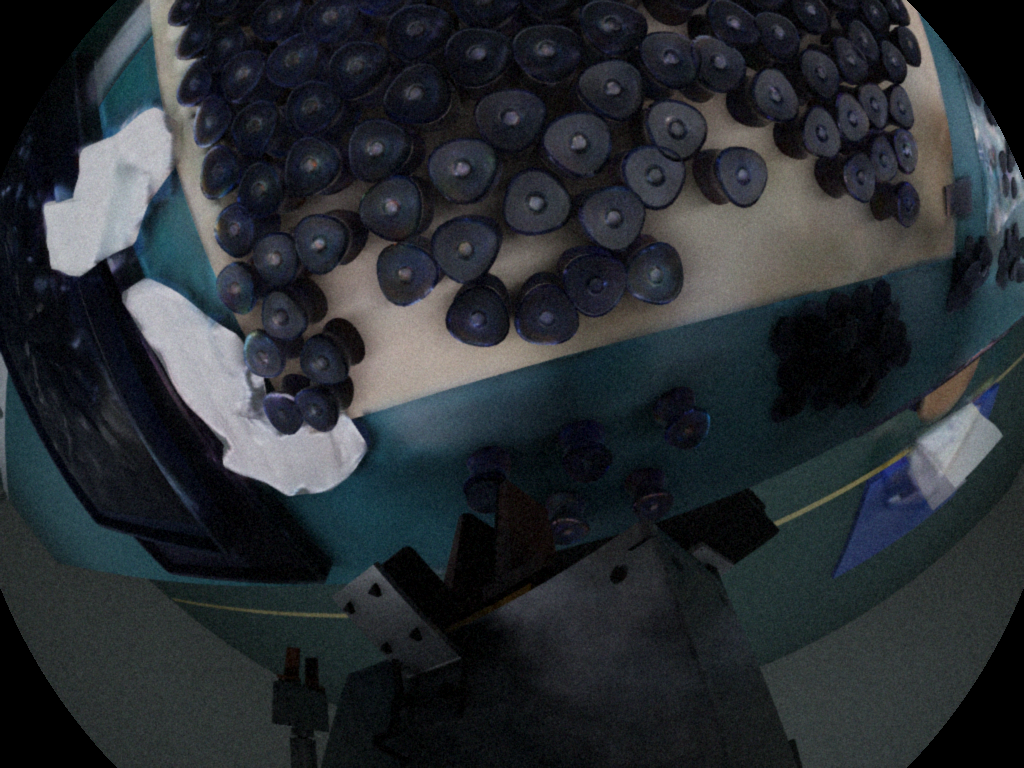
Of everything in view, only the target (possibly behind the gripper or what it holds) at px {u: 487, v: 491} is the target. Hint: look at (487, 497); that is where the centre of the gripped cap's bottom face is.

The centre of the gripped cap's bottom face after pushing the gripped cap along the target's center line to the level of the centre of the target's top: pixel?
(487, 490)
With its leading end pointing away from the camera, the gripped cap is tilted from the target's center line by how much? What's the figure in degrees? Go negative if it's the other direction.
6
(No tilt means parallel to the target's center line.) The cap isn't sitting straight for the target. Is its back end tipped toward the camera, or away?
Toward
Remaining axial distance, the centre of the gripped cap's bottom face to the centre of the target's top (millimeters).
4.7 mm
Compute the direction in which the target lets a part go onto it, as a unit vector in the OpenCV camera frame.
[0.02, -0.48, 0.88]
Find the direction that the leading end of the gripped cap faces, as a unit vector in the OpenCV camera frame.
[0.01, -0.38, 0.92]
